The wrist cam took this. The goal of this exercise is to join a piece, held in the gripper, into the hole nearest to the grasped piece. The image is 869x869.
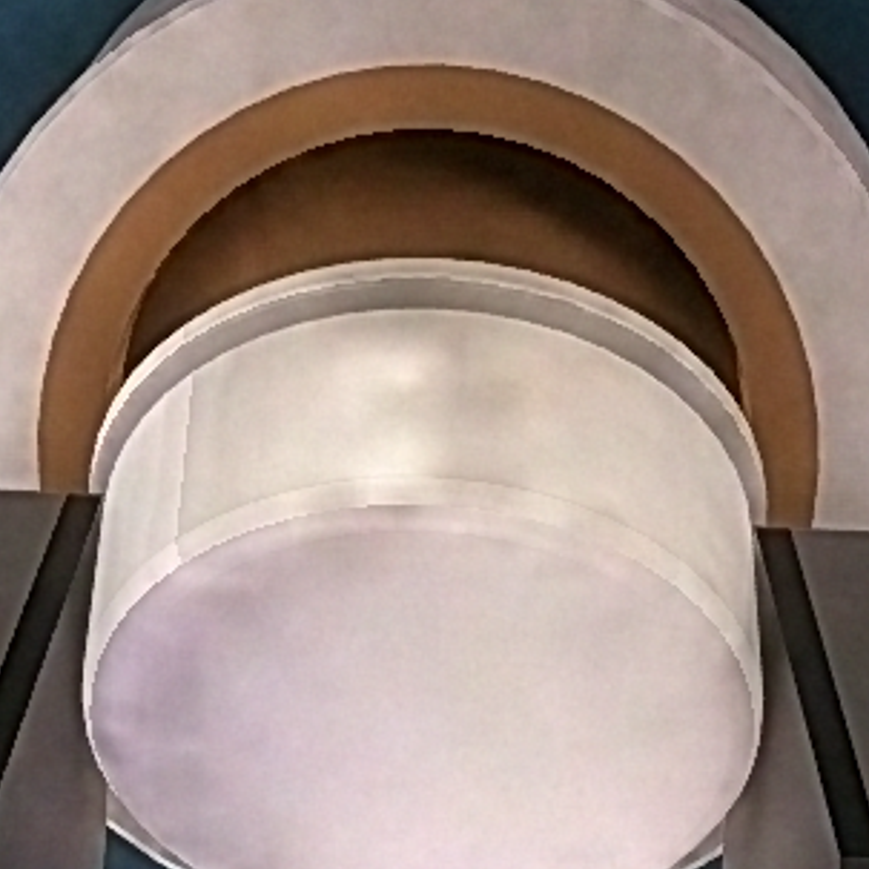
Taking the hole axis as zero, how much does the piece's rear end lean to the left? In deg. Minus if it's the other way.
0

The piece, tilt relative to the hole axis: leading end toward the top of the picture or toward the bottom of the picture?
up

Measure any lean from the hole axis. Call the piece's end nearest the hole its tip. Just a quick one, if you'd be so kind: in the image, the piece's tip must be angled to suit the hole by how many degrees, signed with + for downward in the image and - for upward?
+34°

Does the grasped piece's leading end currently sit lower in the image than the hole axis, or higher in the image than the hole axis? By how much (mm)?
higher, 0.6 mm

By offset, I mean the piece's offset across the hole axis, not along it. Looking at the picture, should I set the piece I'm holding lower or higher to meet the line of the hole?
lower

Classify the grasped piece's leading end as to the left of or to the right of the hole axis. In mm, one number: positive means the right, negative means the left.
0.3

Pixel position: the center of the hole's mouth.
[426, 453]

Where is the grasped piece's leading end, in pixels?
[426, 502]

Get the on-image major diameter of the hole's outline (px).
654 px

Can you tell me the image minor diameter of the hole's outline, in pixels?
637 px

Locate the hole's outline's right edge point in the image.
[754, 456]

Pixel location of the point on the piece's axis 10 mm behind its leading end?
[421, 667]

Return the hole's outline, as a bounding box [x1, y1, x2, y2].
[101, 128, 753, 770]

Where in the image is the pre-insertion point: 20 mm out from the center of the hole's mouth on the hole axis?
[415, 547]

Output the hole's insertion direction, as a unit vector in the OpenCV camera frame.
[0.05, -0.12, 0.99]

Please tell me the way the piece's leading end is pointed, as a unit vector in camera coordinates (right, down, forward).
[0.05, -0.65, 0.76]

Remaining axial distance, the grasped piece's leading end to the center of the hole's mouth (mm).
Unclear when looking along the axis: probably 4 to 22 mm. A side view would help.

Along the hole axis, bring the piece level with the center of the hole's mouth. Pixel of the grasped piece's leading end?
[432, 441]

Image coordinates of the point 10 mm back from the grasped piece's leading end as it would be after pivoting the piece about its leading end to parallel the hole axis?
[421, 553]
